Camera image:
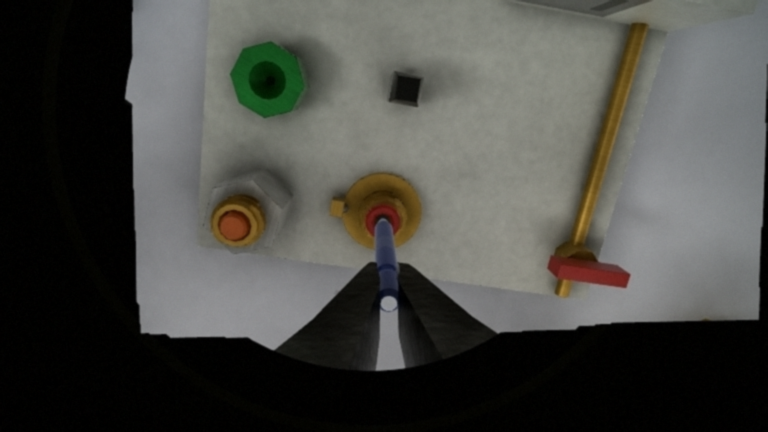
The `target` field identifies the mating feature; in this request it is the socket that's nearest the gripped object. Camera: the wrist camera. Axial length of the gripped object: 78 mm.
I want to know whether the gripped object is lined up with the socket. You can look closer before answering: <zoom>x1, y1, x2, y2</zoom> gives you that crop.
<zoom>330, 170, 430, 270</zoom>
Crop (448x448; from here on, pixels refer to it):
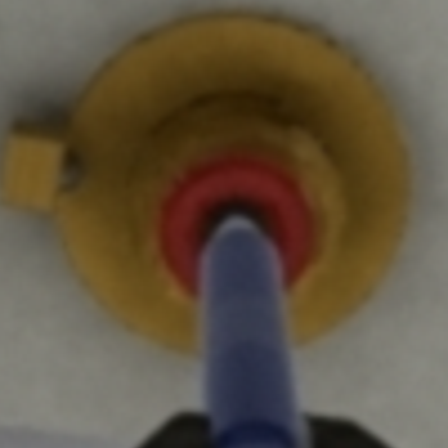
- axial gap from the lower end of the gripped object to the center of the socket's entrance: 23 mm

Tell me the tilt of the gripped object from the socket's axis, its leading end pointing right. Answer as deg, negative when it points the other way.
0.5
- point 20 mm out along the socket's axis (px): x=243, y=291

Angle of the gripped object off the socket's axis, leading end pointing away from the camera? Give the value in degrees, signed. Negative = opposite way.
-1.2
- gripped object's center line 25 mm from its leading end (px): x=243, y=316
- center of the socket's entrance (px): x=237, y=237
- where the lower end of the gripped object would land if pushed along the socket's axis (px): x=231, y=175
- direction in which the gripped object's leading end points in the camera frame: [-0.02, -0.29, 0.96]
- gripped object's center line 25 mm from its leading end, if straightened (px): x=245, y=310
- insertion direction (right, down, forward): [-0.03, -0.27, 0.96]
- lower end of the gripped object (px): x=237, y=232

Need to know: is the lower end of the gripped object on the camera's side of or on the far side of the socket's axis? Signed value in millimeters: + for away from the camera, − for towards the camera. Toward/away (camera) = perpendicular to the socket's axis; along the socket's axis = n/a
-7

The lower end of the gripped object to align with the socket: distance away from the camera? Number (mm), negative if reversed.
7
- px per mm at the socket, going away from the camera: 8.4
